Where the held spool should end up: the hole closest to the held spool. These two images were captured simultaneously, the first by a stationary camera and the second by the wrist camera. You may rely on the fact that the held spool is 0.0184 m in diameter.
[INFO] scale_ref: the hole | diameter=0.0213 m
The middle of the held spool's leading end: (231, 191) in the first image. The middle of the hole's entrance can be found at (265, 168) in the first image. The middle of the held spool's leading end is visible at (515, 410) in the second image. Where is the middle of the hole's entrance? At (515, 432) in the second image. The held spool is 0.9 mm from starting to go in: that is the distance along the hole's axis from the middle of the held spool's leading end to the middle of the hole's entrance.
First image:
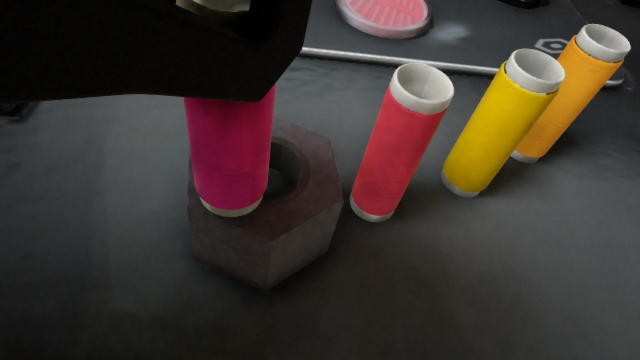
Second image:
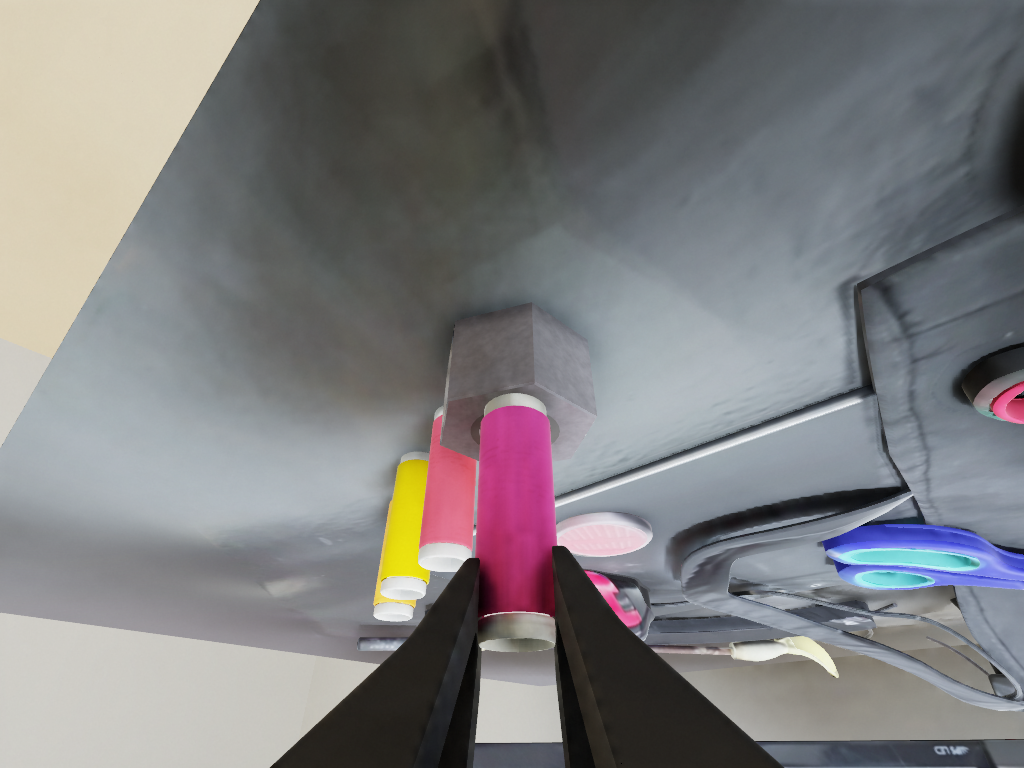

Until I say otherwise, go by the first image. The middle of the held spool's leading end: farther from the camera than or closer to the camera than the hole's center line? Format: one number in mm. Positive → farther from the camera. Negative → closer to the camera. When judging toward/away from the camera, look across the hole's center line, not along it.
-9

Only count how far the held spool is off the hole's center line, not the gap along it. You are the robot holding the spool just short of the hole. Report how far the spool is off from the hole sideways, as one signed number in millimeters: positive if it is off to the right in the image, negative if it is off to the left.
-9 mm

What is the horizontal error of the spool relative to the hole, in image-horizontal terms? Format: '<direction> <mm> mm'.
left 9 mm

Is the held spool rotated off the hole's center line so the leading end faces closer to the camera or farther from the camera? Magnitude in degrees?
0.0°

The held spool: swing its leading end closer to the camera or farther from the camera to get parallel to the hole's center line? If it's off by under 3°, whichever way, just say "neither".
neither

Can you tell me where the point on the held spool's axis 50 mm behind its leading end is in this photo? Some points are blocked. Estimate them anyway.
(228, 25)

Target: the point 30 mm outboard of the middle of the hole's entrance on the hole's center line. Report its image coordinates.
(272, 86)

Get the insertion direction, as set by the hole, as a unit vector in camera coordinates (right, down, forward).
[-0.15, 0.61, 0.77]

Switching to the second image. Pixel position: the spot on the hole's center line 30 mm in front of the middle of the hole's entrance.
(515, 532)

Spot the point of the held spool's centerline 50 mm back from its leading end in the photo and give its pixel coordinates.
(517, 606)

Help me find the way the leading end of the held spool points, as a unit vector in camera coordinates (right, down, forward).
[0.00, -0.79, 0.61]

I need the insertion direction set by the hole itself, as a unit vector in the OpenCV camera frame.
[0.00, -0.79, 0.61]

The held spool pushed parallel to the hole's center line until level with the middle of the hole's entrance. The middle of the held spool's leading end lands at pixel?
(515, 407)

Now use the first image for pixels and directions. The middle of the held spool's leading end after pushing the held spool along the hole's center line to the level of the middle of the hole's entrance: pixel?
(231, 193)
